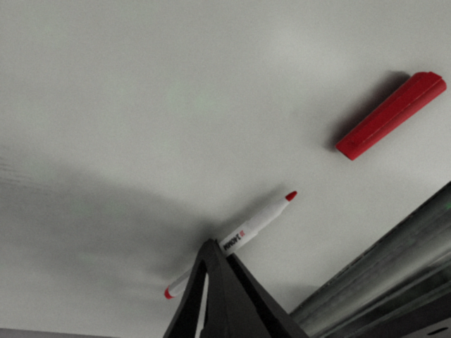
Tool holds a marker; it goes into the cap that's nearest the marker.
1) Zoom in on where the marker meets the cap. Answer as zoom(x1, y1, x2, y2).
zoom(240, 100, 360, 220)
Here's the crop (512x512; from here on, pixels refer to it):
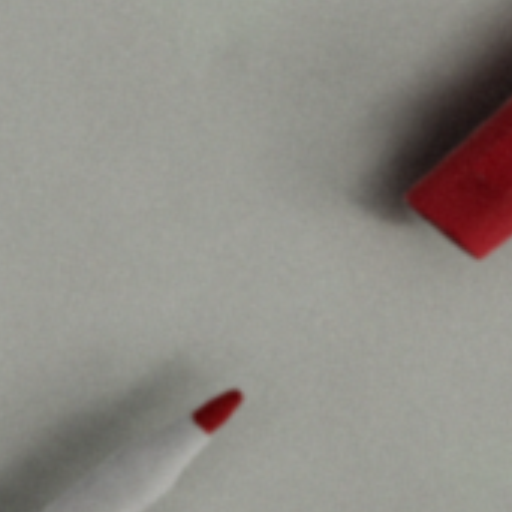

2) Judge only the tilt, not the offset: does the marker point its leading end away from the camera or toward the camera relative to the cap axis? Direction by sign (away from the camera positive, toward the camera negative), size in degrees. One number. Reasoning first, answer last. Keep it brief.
Leading end at (240, 392)
20 mm back along its center line: (127, 482)
If it were straight, that would be at (131, 482)
The difference has a component of 3.7 px toward the camera
At about 2.92 px/mm, that's 3.7 / 2.92 = 1.3 mm
Its tail end leans asin(1.3 / 20) = 4° that way, so its leading end points away from the camera
Answer: 4
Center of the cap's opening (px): (439, 228)
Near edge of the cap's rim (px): (441, 227)
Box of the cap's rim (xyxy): [406, 201, 474, 256]
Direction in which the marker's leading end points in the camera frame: [0.64, -0.68, -0.37]
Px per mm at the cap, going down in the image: 9.3
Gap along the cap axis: 29.2 mm
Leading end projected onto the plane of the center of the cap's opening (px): (440, 226)
